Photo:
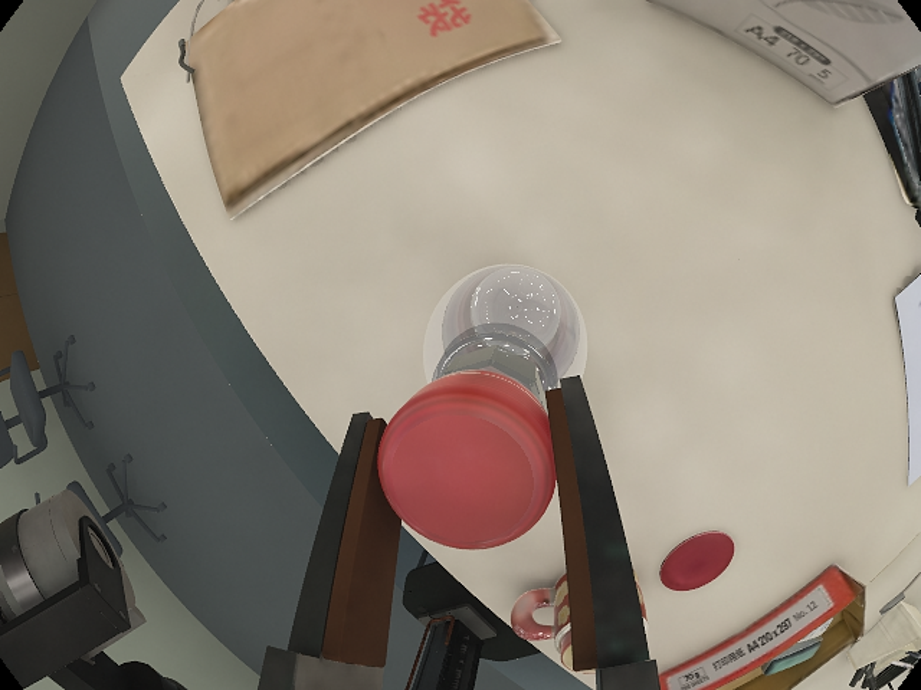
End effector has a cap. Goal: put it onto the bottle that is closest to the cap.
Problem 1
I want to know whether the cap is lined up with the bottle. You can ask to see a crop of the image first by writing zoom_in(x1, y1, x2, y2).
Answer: zoom_in(380, 340, 600, 560)
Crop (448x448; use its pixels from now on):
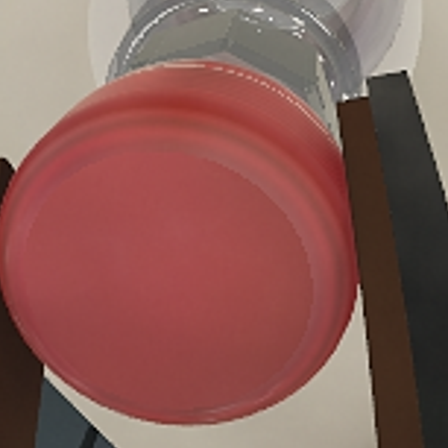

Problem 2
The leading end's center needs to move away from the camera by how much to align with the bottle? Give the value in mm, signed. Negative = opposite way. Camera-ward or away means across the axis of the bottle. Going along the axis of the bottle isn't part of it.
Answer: -4.1

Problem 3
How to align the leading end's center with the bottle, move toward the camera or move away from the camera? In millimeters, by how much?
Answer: 4.1 mm toward

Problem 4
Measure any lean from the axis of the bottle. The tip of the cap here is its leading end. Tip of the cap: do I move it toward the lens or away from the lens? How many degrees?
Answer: Toward the lens, 5°

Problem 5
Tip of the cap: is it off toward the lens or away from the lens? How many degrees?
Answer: Away from the lens, 5°

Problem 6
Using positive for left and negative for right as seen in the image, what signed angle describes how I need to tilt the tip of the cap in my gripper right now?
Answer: 2°

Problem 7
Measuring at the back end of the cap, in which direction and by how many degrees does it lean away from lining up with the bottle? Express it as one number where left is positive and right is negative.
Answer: +2°
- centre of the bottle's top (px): (216, 162)
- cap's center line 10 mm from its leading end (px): (180, 250)
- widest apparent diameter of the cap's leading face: 306 px
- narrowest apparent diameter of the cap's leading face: 280 px
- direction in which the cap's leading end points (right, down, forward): [0.19, -0.12, 0.97]
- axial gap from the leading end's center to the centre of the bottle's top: 3.6 mm
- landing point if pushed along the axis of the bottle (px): (202, 195)
